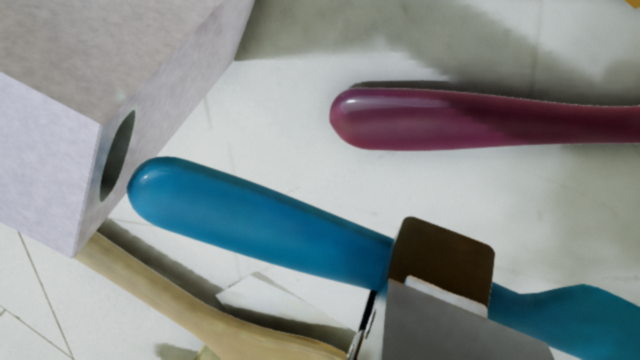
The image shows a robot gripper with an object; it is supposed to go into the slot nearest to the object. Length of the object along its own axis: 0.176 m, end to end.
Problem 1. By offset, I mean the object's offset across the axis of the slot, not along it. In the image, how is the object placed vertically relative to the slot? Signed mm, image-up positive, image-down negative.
-3.2 mm
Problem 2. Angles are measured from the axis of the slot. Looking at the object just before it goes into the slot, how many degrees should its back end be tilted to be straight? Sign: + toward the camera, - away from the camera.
+3°
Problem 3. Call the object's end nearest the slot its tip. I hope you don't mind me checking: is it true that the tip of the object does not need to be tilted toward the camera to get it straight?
Yes
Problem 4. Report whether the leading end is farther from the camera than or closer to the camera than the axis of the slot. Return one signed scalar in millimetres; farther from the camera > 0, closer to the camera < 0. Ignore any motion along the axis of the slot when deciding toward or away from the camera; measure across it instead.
7.4
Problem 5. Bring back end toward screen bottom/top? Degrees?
Toward screen bottom, 8°
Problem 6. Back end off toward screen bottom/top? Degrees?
Toward screen top, 8°
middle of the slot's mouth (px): (116, 159)
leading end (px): (129, 181)
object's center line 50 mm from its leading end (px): (330, 252)
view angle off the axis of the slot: 76°
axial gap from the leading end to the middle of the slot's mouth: 3.4 mm
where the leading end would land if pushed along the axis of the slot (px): (116, 174)
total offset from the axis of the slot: 8.1 mm
